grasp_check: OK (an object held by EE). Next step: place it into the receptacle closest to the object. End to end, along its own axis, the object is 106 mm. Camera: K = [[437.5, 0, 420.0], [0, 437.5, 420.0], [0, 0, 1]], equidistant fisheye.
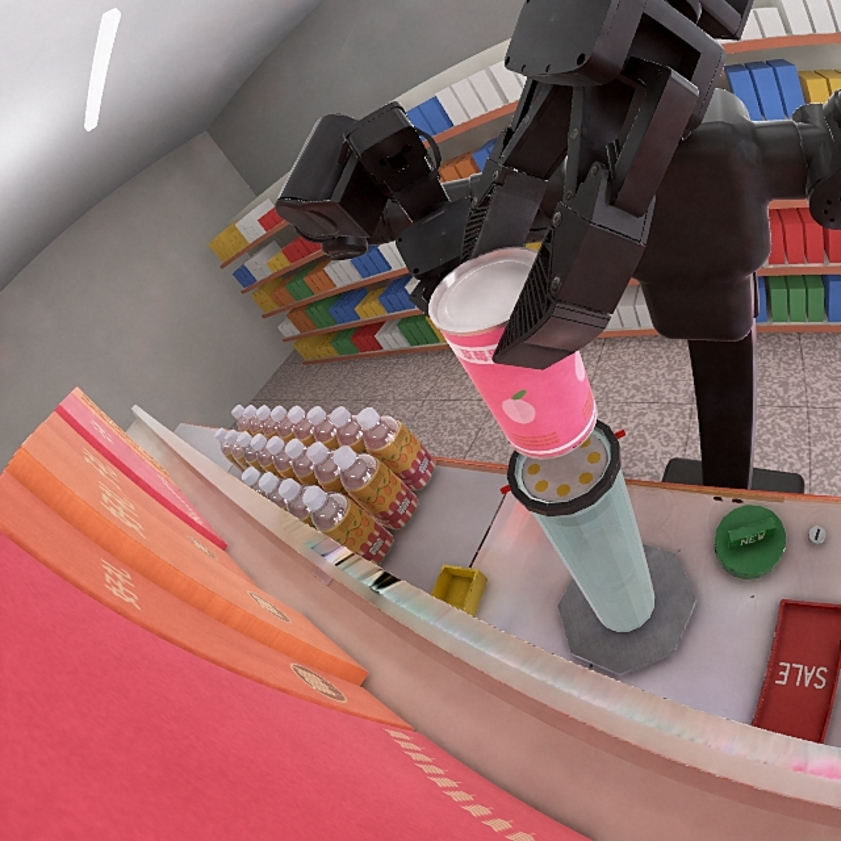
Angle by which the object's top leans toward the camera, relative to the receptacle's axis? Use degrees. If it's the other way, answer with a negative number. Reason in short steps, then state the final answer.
If it were straight, the object would be seen about 47° from end-on
It's seen about 39° from end-on
Its top leans 47 - 39 = 8° toward the camera, so its bottom points away from the camera
=> +8
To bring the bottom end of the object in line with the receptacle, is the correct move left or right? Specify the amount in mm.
5.1 mm left
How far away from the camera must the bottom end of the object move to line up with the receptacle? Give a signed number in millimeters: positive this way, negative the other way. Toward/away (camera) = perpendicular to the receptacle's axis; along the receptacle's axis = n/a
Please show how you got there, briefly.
Bottom at (550, 417), receptacle at (561, 459)
Gap along the axis ≈ 28.9 mm
Pushed straight in, it lands at (563, 445)
Its miss has a component of 11.4 px away from the camera
Scale that way ≈ 1.11 px/mm
Offset = 11.4 / 1.11 = 10.3 mm
=> -10.3
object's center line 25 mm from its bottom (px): (539, 392)
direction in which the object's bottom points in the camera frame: [0.47, 0.57, 0.67]
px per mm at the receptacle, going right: 1.5
